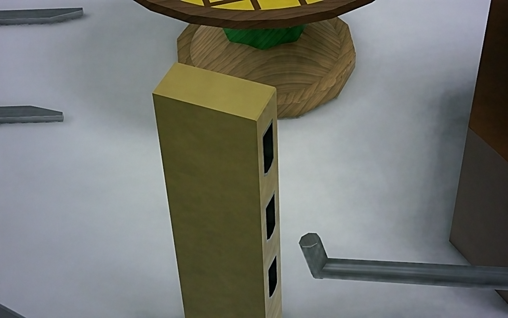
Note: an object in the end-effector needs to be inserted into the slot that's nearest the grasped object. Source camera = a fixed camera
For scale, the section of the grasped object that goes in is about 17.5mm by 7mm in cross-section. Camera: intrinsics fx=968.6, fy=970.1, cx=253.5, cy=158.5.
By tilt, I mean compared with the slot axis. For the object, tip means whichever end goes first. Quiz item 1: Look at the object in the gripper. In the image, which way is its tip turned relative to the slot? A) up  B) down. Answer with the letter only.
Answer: B
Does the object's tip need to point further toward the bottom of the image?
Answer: No
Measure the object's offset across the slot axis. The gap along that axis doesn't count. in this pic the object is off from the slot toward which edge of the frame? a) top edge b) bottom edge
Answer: b
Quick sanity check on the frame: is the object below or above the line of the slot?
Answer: Below
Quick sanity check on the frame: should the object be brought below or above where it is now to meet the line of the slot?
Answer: Above
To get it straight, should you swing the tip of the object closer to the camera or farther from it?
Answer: closer
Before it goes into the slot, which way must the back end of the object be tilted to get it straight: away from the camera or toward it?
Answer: The back end must be tilted 12° away from the camera.
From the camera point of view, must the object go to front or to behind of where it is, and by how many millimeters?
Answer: To front, 2.4 mm
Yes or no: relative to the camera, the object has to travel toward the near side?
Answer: Yes
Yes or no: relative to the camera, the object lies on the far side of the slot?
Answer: Yes
